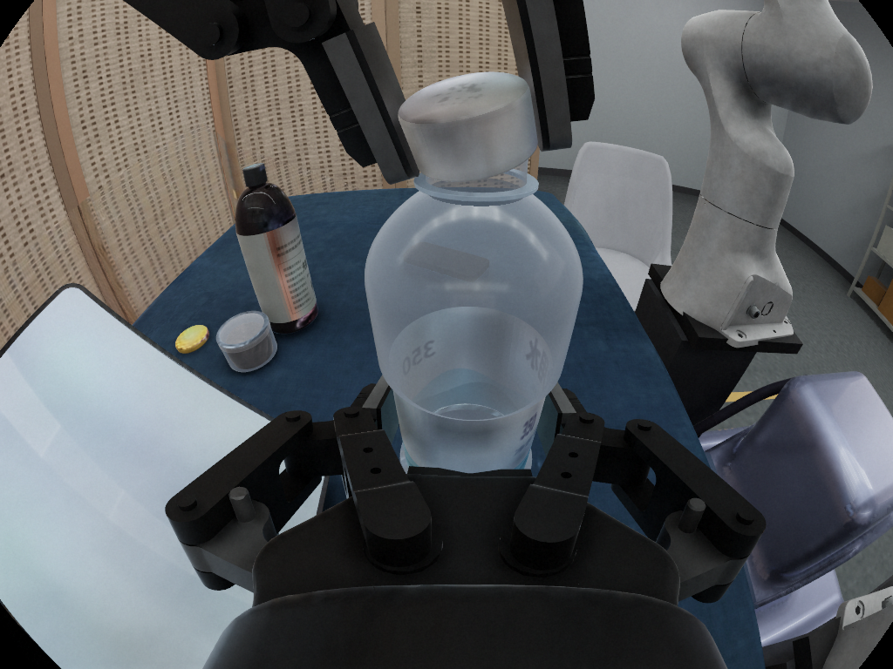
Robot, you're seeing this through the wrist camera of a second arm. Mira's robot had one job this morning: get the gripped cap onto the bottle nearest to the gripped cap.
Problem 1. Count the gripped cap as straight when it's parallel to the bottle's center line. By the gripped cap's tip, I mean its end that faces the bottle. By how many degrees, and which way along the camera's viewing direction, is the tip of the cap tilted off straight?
19° away from the camera
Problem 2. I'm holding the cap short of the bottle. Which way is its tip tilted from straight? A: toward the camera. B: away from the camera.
B
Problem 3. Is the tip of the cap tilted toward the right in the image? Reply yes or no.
yes
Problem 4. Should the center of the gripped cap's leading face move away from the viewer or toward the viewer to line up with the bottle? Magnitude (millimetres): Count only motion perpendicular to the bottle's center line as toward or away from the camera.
0 mm
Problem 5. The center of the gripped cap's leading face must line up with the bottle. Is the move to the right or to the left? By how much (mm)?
0 mm
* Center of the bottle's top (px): [476, 177]
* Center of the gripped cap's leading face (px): [476, 147]
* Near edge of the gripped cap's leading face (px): [480, 180]
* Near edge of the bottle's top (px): [475, 196]
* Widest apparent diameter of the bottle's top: 125 px
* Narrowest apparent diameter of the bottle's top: 33 px
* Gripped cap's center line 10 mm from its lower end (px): [466, 111]
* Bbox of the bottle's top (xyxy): [413, 163, 538, 196]
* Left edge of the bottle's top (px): [413, 177]
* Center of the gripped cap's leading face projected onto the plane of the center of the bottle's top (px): [475, 177]
